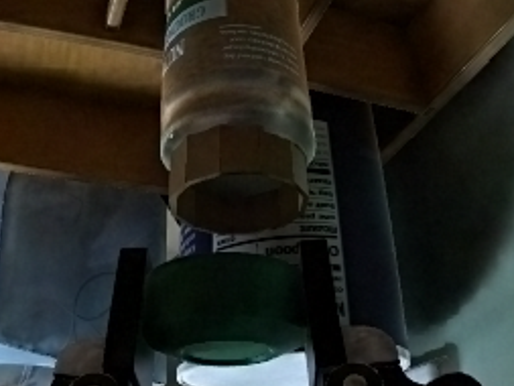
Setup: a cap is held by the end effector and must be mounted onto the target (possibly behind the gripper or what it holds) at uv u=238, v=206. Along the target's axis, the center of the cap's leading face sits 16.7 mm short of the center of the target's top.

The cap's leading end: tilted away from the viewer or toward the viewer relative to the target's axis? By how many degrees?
away, 1°

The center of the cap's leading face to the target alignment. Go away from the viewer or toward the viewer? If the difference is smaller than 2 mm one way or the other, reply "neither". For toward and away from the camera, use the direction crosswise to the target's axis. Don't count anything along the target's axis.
toward

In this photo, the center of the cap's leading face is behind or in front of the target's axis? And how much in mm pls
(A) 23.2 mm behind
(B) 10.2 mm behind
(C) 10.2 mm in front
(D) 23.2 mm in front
B
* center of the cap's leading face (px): (225, 283)
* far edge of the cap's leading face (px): (227, 309)
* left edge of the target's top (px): (167, 208)
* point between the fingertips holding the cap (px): (225, 263)
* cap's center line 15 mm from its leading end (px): (226, 340)
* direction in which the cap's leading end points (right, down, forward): [-0.02, -0.82, 0.57]
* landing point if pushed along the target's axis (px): (224, 224)
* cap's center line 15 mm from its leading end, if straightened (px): (226, 341)
